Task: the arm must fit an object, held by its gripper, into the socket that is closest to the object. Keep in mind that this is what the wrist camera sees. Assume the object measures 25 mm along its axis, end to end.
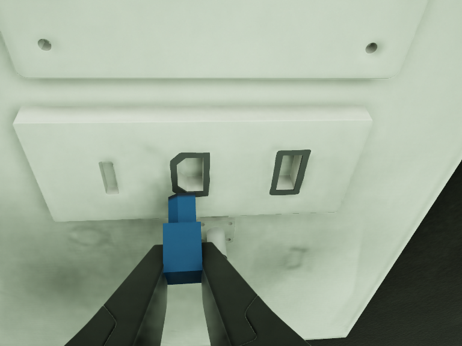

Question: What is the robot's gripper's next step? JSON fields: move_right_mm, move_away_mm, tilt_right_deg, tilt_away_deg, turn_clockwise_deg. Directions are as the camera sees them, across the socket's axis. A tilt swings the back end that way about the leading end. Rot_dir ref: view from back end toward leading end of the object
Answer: {"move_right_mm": 3.0, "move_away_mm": 0.3, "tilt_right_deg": -1, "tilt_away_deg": -19, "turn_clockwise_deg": 0}
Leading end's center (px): (182, 202)
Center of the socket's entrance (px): (190, 176)
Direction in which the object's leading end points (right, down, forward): [-0.07, -0.90, 0.42]
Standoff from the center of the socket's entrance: 12.9 mm
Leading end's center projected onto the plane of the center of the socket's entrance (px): (182, 175)
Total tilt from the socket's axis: 19.3 degrees
